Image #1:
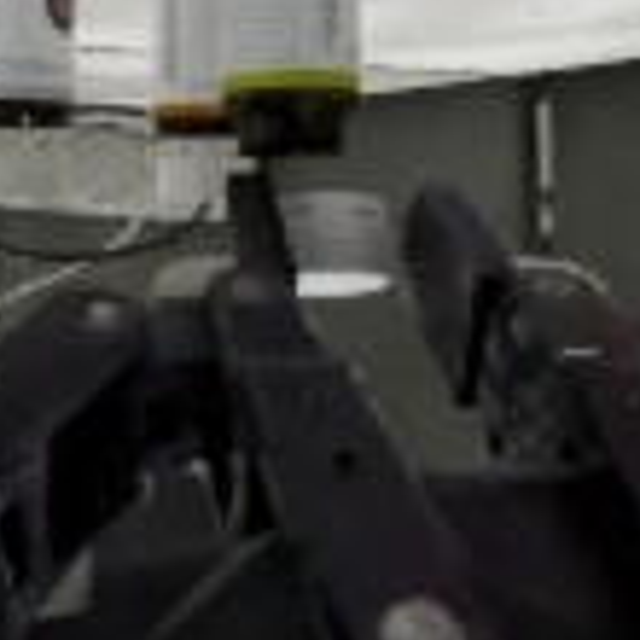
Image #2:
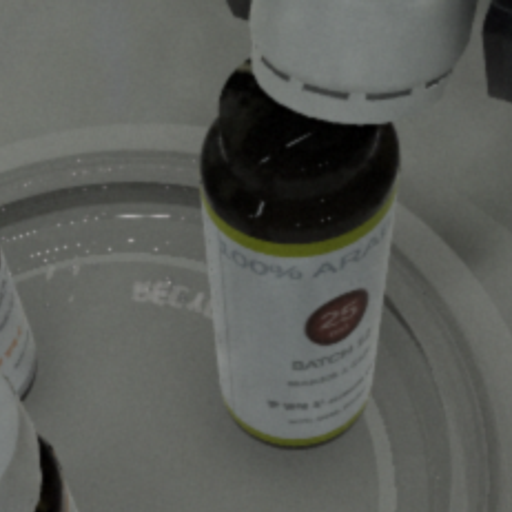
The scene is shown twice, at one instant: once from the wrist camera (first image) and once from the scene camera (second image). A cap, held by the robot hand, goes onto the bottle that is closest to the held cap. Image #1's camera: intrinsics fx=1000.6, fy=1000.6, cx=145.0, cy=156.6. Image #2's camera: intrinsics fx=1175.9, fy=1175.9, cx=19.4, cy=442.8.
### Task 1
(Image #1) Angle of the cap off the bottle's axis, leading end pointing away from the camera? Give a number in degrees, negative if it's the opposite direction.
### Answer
16
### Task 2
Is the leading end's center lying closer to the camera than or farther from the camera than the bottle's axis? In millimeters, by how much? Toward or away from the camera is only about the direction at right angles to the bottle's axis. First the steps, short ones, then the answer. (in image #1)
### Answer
Image #1: leading end at (325, 207), bottle at (289, 156)
Image #2: leading end at (349, 67), bottle at (298, 101)
Let g be the gap along the axis, d the offset away from image #1's camera, and s the offset to the right in image #1
s ≈ 6.0 mm
In image #1 it looks 9.0 mm out along the axis: 1.0 g + 0.03 d = 9.0
In image #2 it looks 3.2 mm out along the axis: 0.66 g - 0.71 d - 0.23 s = 3.2
Solving: g = 8.9 mm, d = 1.9 mm
So: Farther, 1.9 mm
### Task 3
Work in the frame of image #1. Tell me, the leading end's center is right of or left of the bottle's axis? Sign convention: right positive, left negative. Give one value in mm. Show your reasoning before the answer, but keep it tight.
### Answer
Leading end at (325, 207), bottle at (289, 156)
Gap along the axis ≈ 8.9 mm
Pushed straight on, it lands at (324, 156)
Its miss has a component of 35.3 px right
Scale that way ≈ 5.83 px/mm
Offset = 35.3 / 5.83 = 6.1 mm
So: 6.1
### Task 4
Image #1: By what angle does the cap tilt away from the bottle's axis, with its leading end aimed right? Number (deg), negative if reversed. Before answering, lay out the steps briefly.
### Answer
Leading end at (325, 207)
10 mm back along its center line: (327, 264)
If it were straight, that would be at (325, 265)
The difference has a component of 2.2 px right
At about 5.9 px/mm, that's 2.2 / 5.9 = 0.4 mm
Its back end leans asin(0.4 / 10) = 2° that way, so its leading end points left
So: -2
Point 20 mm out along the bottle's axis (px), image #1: (290, 272)
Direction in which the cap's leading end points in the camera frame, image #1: [0.01, -0.95, 0.31]
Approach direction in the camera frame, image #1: [0.00, -1.00, 0.03]
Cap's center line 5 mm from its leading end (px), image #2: (357, 24)
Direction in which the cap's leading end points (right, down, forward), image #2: [0.04, 0.64, 0.76]
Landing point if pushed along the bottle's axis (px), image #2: (345, 124)
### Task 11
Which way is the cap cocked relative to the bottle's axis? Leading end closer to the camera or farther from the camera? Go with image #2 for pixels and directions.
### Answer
Closer
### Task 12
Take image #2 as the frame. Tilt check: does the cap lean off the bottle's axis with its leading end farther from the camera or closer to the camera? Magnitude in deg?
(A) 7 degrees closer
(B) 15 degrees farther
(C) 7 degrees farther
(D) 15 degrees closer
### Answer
D
